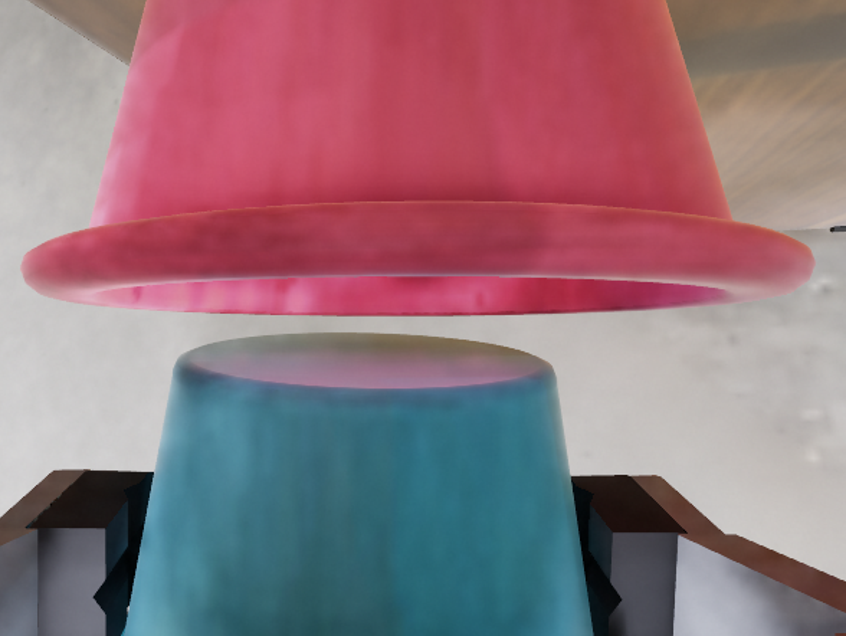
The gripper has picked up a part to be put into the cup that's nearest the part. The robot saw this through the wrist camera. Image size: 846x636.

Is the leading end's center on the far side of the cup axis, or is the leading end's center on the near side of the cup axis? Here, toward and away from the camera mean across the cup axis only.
far side
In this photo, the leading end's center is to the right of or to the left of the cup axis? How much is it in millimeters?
4.4 mm left
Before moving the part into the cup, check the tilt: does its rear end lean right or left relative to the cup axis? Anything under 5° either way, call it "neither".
neither
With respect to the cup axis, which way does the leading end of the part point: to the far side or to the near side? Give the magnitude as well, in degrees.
6° to the near side
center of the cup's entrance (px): (398, 305)
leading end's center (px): (364, 351)
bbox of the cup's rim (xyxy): [96, 278, 726, 315]
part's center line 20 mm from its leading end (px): (362, 484)
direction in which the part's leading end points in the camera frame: [0.02, -1.00, 0.10]
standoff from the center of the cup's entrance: 5.8 mm
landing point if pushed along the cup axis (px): (364, 314)
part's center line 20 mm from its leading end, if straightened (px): (364, 489)
